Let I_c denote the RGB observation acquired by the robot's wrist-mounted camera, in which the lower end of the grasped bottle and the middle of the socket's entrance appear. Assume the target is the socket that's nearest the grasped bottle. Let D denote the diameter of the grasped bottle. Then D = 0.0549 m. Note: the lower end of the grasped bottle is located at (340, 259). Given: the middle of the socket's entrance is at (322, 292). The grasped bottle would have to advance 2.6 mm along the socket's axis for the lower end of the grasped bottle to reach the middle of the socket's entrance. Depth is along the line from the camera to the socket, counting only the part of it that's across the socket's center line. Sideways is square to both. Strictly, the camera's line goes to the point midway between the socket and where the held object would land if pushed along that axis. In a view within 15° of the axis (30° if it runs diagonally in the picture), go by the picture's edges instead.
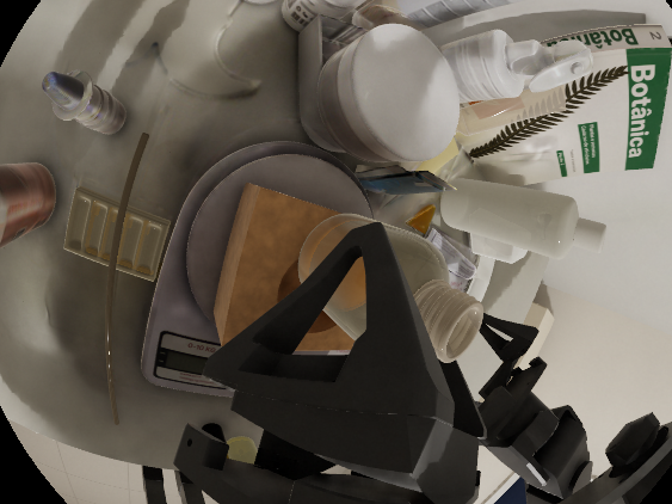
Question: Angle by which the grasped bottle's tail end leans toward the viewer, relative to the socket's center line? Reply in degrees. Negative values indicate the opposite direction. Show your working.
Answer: If it were straight, the grasped bottle would be seen about 36° from end-on
It's seen about 37° from end-on
Its tail end leans 37 - 36 = 1° away from the viewer, so its leading end points toward the viewer
Final answer: -1
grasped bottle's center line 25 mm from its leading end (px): (365, 274)
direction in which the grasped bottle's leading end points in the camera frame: [-0.55, -0.25, 0.80]
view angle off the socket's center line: 37°
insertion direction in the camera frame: [-0.54, -0.24, 0.81]
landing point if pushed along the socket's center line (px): (337, 257)
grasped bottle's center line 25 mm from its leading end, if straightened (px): (365, 274)
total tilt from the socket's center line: 1°
